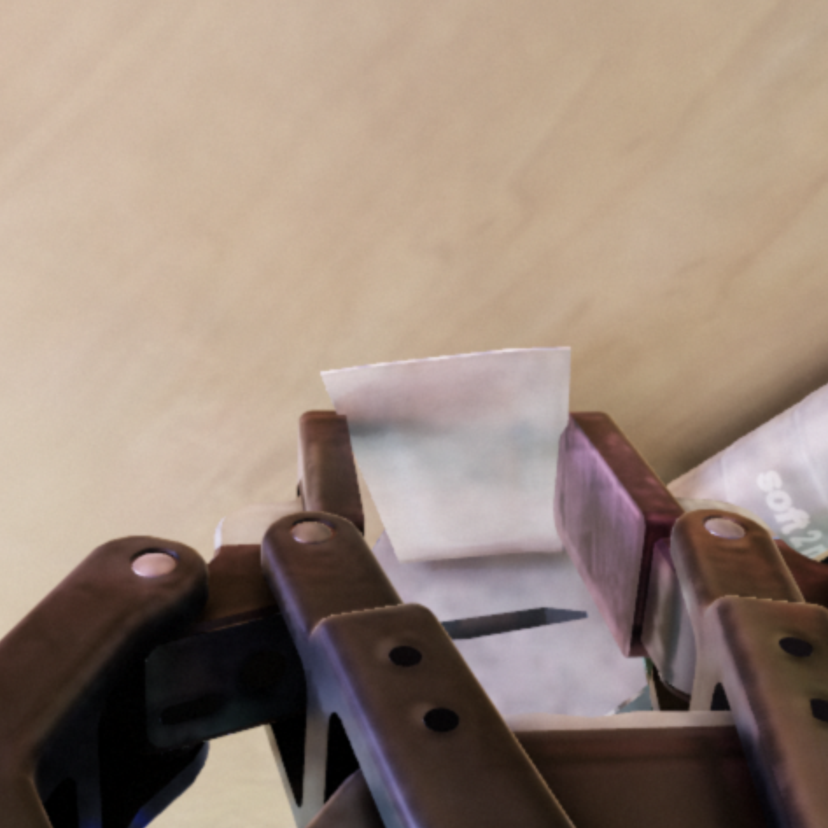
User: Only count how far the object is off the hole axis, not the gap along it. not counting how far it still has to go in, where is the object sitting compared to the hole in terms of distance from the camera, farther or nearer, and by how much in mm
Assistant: farther, 16 mm
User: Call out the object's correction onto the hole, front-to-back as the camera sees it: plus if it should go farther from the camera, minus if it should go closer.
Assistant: -16 mm
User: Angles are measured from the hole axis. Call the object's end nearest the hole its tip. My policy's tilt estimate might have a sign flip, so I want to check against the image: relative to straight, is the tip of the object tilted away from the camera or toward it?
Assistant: The tip is tilted away from the camera.
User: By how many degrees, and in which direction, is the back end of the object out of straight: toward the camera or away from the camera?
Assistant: 18°, toward the camera
